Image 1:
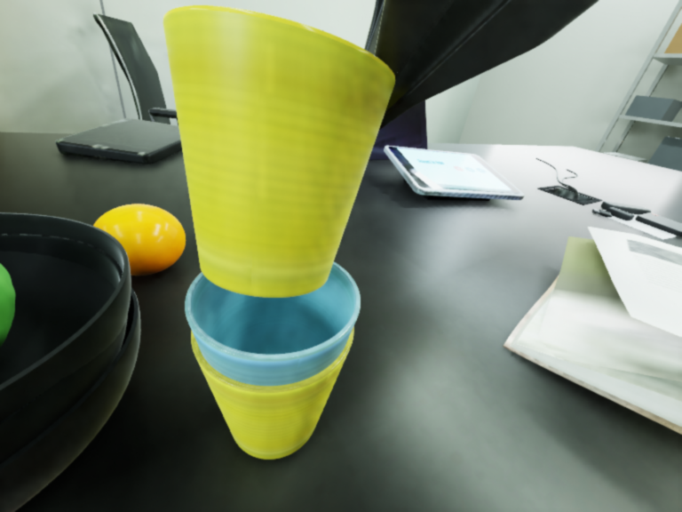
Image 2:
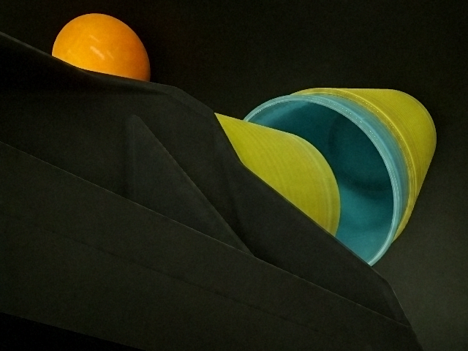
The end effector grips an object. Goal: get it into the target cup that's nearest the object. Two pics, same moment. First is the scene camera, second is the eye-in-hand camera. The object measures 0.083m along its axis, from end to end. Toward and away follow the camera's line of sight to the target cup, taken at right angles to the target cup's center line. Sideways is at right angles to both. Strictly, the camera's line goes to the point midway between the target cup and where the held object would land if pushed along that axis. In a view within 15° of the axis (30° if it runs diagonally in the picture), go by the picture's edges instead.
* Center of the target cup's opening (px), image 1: x=278, y=289
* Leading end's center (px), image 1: x=267, y=270
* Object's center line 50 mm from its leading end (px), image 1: x=279, y=155
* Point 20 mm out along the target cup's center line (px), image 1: x=279, y=253
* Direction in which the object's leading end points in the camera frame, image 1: [-0.18, 0.93, 0.32]
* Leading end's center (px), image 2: x=278, y=201
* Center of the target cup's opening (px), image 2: x=301, y=192
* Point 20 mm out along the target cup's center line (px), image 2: x=276, y=208
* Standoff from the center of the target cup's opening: 10 mm
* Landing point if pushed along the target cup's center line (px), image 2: x=290, y=193
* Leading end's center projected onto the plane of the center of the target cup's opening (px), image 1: x=267, y=287
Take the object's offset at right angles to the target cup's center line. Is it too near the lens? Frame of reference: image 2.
No
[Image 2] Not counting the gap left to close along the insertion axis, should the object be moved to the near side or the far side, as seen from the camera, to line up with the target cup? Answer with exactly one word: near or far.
near
